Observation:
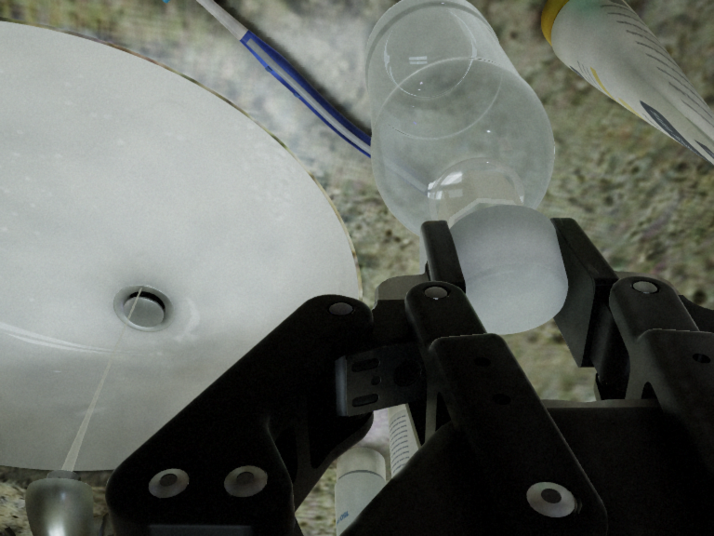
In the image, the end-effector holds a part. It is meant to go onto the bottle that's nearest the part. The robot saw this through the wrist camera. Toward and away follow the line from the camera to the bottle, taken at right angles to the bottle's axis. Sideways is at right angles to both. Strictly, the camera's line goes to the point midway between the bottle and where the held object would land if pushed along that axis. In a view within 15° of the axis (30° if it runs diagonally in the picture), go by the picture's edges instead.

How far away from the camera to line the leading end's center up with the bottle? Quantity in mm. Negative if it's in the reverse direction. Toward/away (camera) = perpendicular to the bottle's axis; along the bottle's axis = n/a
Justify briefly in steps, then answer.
Leading end at [497, 244], bottle at [487, 234]
Gap along the axis ≈ 10.0 mm
Pushed straight on, it lands at [491, 224]
Its miss has a component of 8.9 px nearer to the camera
Scale that way ≈ 3.08 px/mm
Offset = 8.9 / 3.08 = 2.9 mm
Final answer: 2.9
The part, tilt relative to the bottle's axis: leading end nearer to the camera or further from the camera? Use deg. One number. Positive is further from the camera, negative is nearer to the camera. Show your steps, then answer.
Leading end at [497, 244]
10 mm back along its center line: [503, 274]
If it were straight, that would be at [505, 267]
The difference has a component of 7.9 px further from the camera
At about 3.25 px/mm, that's 7.9 / 3.25 = 2.4 mm
Its tail end leans asin(2.4 / 10) = 14° that way, so its leading end points nearer to the camera
Final answer: -14
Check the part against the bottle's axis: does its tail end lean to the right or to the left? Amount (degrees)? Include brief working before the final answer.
Leading end at [497, 244]
10 mm back along its center line: [503, 274]
If it were straight, that would be at [505, 267]
The difference has a component of 3.8 px to the left
At about 4.19 px/mm, that's 3.8 / 4.19 = 0.9 mm
Its tail end leans asin(0.9 / 10) = 5° that way, so its leading end points to the right
Final answer: Left, 5 deg
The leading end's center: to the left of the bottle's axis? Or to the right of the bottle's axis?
Right
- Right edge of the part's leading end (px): [555, 230]
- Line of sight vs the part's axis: 49 deg
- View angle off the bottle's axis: 34 deg
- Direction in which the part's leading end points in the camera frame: [0.00, -0.77, 0.64]
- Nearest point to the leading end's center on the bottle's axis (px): [493, 255]
